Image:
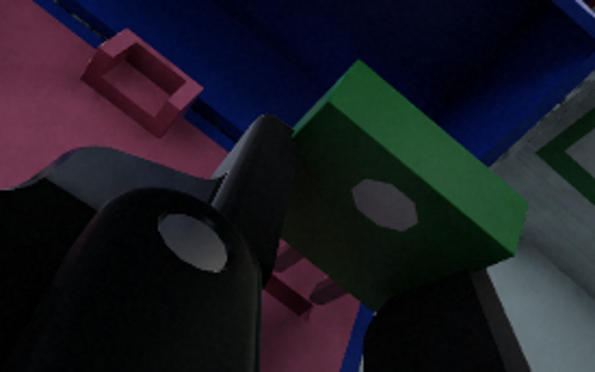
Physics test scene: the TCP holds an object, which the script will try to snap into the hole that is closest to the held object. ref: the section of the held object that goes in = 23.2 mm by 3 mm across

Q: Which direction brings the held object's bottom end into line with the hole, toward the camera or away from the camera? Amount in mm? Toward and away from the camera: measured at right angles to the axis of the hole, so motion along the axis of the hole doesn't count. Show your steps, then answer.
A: Leading end at (271, 267), hole at (260, 276)
Gap along the axis ≈ 3.2 mm
Pushed straight in, it lands at (262, 274)
Its miss has a component of 2.5 px away from the camera
Scale that way ≈ 4.3 px/mm
Offset = 2.5 / 4.3 = 0.6 mm
=> toward, 0.6 mm

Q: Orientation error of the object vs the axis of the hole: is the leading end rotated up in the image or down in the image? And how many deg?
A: up, 4°

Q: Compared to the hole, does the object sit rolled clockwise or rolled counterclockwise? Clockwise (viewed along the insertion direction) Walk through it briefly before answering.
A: Across its leading end, its midline runs from (226, 231) to (314, 301)
Matched to the hole, that would run from (225, 233) to (315, 300)
So it's rolled about 2° clockwise
=> clockwise

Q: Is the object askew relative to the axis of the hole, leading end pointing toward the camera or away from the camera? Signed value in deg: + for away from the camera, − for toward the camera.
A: 15

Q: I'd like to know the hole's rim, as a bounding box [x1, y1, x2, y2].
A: [207, 233, 312, 318]

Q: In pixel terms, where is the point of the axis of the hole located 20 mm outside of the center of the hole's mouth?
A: (318, 223)

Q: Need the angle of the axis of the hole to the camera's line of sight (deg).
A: 40°

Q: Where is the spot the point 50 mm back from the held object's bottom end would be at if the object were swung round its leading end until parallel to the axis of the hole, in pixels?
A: (444, 109)
